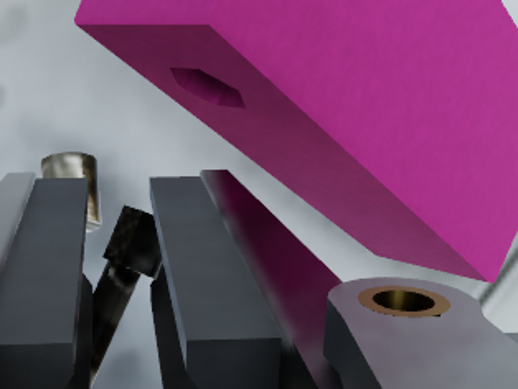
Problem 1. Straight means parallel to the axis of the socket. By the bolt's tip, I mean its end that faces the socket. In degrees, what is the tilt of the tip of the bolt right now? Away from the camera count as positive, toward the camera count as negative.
-3°
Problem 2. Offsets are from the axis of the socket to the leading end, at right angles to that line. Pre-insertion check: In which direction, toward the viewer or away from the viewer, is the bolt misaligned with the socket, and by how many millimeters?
Away from the viewer, 2.0 mm
